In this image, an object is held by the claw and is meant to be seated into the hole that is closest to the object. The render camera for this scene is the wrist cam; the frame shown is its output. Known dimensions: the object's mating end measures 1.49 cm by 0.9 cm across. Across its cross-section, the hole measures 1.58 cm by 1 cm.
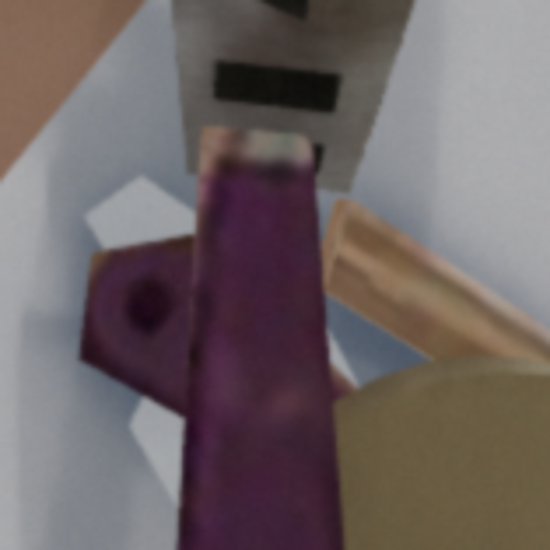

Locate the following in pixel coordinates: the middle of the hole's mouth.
[275, 87]
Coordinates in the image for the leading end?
[253, 150]
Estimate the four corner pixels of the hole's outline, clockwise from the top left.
[211, 59], [343, 74], [334, 113], [212, 99]
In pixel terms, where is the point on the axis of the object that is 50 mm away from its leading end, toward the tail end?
[255, 529]
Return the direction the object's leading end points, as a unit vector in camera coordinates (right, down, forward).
[0.02, -0.92, 0.39]
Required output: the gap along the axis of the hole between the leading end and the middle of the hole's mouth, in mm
6.3 mm
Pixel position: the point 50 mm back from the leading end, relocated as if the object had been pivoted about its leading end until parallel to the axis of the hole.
[199, 539]
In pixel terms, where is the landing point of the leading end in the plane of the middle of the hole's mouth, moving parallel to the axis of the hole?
[259, 105]
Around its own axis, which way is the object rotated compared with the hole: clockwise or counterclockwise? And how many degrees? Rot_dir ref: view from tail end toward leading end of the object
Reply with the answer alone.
clockwise, 3 deg
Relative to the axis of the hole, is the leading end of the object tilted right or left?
left
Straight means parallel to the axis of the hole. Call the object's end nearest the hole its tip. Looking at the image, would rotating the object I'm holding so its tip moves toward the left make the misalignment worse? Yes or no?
Yes
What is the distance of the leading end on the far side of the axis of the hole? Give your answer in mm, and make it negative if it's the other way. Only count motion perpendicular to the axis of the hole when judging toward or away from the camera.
+5.3
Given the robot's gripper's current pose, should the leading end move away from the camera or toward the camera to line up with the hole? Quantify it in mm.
toward, 5.3 mm
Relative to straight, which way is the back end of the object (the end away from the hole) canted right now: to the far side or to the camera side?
Camera side
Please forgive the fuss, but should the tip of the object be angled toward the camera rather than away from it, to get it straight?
Yes
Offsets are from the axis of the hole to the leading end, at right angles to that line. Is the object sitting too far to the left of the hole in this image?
Yes
